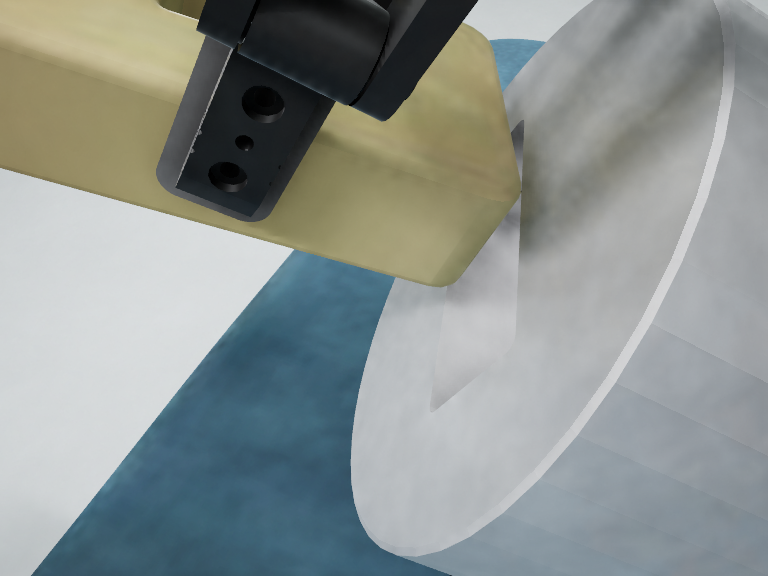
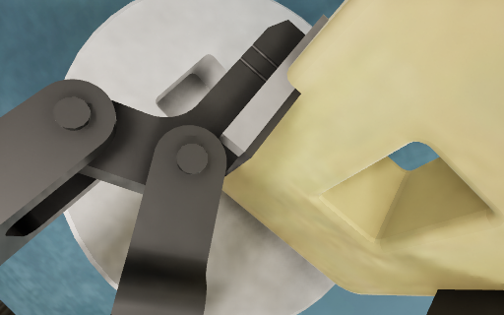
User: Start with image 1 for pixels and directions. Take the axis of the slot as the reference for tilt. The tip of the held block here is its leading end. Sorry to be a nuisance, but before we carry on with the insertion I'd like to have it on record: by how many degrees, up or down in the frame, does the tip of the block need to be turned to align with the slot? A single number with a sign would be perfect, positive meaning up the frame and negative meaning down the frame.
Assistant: -8.2°
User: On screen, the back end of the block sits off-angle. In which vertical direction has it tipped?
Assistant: Down
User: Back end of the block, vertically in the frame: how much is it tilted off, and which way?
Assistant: 8.2°, down
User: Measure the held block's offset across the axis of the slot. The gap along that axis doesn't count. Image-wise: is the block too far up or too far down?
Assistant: Too far up
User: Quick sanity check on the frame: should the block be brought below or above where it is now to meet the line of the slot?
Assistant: Below
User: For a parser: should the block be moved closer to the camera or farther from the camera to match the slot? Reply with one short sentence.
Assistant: It should be moved closer to the camera.
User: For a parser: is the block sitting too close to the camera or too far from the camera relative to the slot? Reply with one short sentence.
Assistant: It is too far from the camera.
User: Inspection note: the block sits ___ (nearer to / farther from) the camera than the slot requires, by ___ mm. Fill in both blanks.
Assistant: Farther from, 18 mm
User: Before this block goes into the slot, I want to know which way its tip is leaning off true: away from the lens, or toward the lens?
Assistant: Away from the lens
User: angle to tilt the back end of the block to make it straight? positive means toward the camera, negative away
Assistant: -4.2°
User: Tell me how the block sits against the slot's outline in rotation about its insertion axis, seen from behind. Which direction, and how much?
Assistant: Counterclockwise, 2.9 degrees
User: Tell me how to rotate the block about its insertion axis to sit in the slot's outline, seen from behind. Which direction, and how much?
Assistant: Clockwise, 2.9 degrees
